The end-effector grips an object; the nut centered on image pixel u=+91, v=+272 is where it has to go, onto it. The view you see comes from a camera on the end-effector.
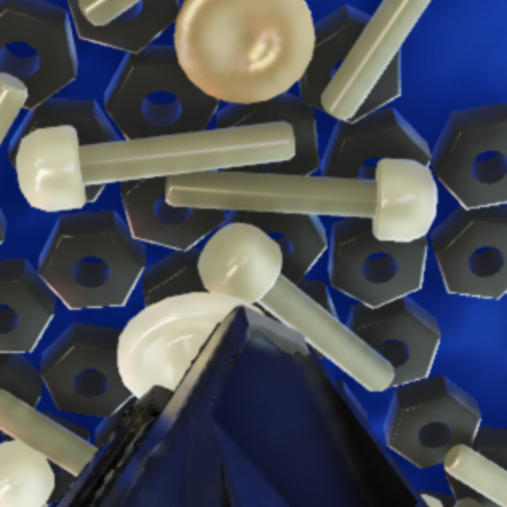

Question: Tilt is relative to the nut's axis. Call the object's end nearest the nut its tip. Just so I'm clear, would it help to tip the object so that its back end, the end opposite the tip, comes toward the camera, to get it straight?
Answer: Yes
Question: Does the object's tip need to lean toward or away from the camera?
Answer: It needs to lean away from the camera.
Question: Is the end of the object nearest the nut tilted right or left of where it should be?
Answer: left
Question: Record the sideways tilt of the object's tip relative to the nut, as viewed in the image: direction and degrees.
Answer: Left, 5.5°
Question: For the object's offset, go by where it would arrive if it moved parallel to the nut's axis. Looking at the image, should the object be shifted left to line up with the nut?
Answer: Yes
